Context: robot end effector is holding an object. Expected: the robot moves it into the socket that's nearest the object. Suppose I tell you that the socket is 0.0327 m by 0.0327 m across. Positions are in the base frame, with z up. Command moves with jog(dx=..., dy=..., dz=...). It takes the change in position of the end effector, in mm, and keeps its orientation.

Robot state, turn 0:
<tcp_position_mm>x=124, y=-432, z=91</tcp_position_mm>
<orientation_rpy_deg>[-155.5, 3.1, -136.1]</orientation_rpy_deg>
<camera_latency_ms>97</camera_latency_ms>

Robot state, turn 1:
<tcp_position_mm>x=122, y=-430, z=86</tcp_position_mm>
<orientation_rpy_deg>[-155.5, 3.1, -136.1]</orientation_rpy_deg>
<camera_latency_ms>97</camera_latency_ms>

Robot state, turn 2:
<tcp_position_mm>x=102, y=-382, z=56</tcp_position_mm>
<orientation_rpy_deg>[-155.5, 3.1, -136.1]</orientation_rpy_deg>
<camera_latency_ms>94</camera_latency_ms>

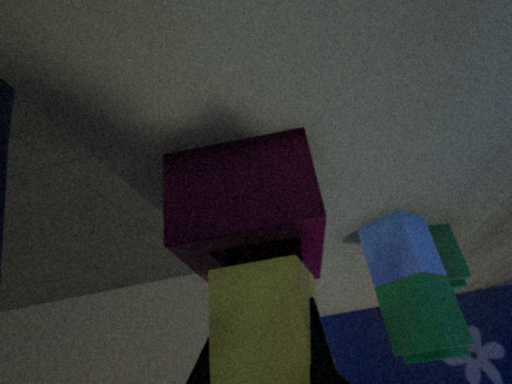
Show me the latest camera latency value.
94 ms
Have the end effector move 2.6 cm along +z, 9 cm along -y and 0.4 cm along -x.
jog(dx=-4, dy=-90, dz=26)
